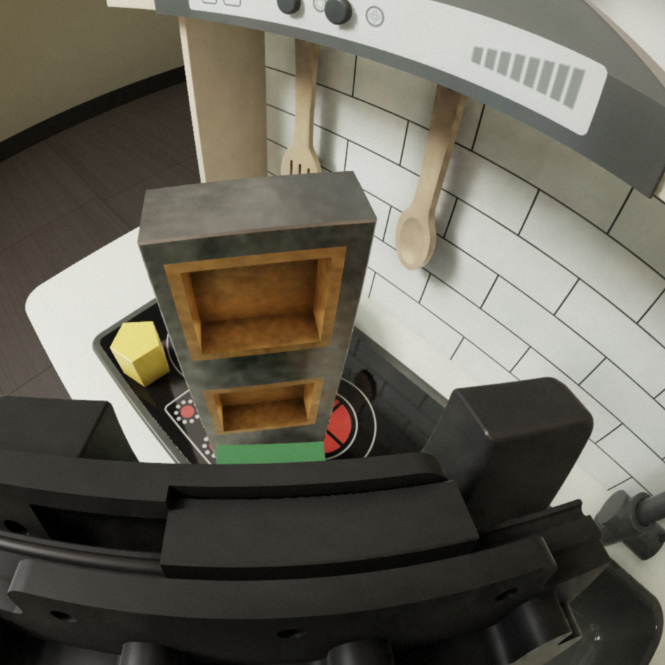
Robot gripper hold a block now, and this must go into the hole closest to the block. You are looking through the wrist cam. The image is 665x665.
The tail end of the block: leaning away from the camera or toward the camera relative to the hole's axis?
away
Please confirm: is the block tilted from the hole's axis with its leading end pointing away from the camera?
no
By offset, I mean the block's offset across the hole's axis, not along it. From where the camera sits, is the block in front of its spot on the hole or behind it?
in front
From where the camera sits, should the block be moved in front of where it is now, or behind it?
behind
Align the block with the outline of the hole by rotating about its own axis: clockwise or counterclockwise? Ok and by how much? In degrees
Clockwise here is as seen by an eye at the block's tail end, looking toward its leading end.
1° counterclockwise
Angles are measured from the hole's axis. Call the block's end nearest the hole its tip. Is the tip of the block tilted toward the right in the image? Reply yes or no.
yes
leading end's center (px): [269, 457]
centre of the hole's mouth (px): [264, 409]
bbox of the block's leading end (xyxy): [216, 441, 323, 470]
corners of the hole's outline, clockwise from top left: [212, 394], [314, 382], [307, 421], [223, 431]
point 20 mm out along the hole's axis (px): [270, 453]
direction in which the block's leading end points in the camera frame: [-0.02, -0.79, 0.61]
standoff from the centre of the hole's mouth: 0.0229 m
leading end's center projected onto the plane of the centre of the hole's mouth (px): [263, 406]
